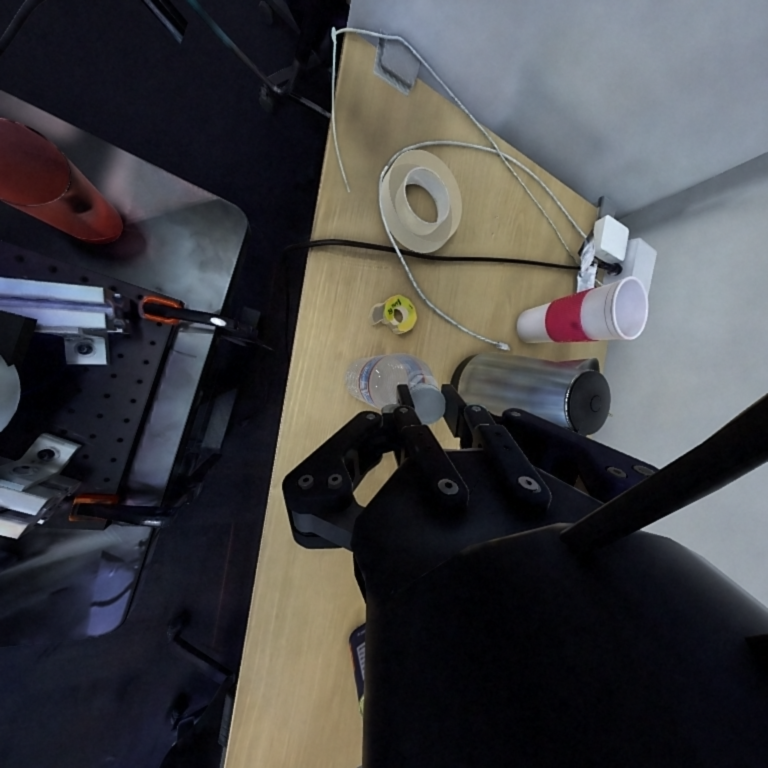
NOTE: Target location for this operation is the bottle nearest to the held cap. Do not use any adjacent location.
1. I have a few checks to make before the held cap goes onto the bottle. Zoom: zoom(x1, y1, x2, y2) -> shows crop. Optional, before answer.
zoom(360, 340, 460, 440)
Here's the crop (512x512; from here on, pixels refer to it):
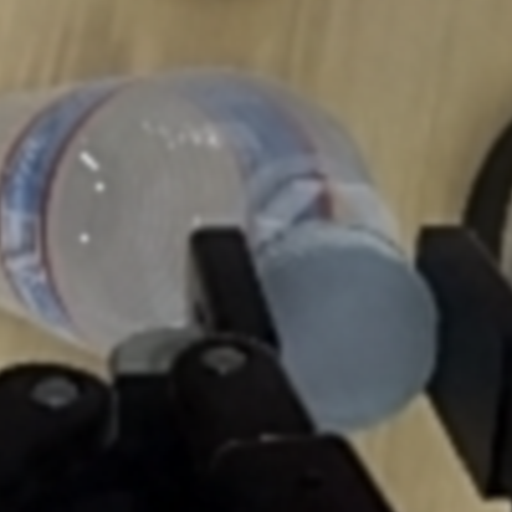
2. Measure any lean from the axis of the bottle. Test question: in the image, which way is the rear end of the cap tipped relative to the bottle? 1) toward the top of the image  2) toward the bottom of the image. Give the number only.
2
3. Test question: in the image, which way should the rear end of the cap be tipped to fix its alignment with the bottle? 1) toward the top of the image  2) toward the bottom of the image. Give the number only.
1
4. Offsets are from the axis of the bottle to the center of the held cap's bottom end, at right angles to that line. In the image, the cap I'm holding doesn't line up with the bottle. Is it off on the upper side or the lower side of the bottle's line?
lower
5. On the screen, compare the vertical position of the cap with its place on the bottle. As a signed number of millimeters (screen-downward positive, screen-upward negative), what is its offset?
+10.2 mm
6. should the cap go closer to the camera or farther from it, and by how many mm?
farther from the camera, 10.1 mm
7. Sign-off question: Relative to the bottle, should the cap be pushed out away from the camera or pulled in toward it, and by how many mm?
Out away from the camera, 10.1 mm
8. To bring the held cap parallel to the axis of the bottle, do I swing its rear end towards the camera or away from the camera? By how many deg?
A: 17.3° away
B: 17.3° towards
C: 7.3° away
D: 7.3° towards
A
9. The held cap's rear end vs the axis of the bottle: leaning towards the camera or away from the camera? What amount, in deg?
17.3° towards
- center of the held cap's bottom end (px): (323, 315)
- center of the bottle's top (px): (340, 251)
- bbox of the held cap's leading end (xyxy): [224, 218, 423, 410]
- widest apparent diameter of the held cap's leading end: 201 px
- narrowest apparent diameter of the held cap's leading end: 189 px
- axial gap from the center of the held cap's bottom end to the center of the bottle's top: 15.6 mm
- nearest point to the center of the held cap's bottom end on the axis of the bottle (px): (395, 260)
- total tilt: 20.9°
